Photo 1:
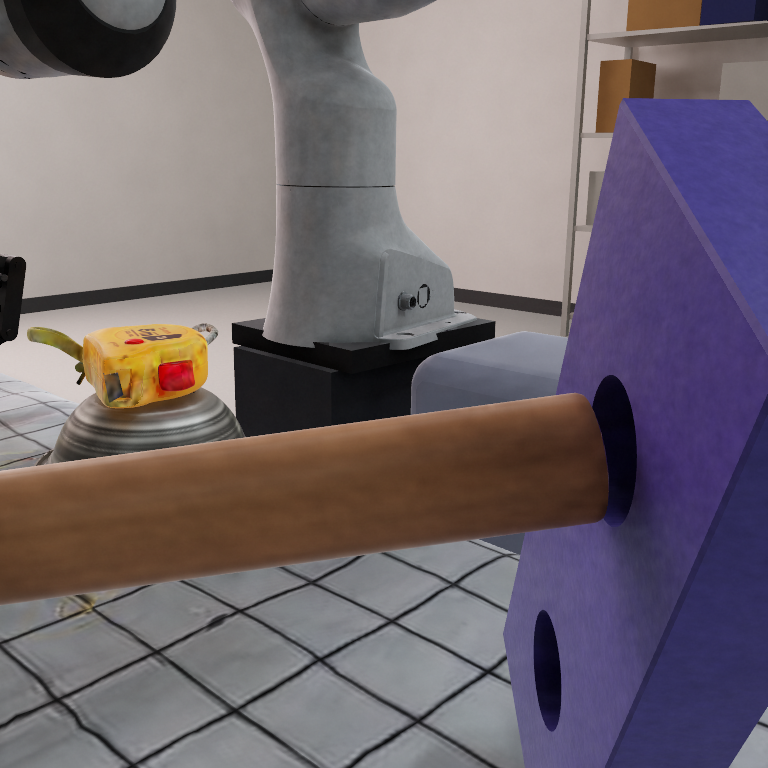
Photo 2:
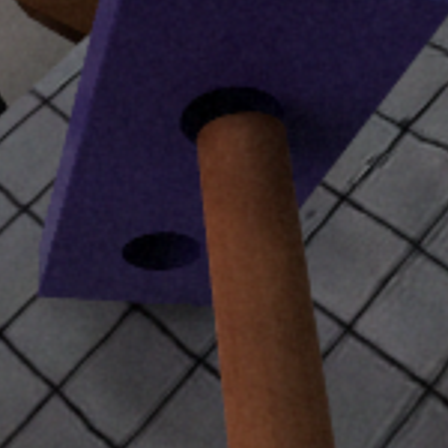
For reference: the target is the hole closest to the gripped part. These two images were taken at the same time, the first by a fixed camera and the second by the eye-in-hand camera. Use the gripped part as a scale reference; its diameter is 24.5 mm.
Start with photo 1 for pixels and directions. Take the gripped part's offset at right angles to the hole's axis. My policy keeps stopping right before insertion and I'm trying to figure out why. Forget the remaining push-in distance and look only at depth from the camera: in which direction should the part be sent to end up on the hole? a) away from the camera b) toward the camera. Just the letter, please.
a

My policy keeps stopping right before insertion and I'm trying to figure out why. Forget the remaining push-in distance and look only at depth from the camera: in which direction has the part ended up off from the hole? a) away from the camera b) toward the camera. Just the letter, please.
b

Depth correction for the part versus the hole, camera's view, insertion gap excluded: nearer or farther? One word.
farther

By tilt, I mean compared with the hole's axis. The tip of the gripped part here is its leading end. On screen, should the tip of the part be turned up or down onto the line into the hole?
down

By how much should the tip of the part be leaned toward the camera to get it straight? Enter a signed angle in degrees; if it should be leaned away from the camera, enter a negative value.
-2°

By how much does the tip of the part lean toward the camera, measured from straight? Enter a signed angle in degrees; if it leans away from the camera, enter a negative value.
2°

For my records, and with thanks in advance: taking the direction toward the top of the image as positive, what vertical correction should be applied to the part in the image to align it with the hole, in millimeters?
+1.1 mm

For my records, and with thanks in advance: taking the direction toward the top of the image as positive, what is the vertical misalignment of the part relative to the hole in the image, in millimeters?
-1.1 mm
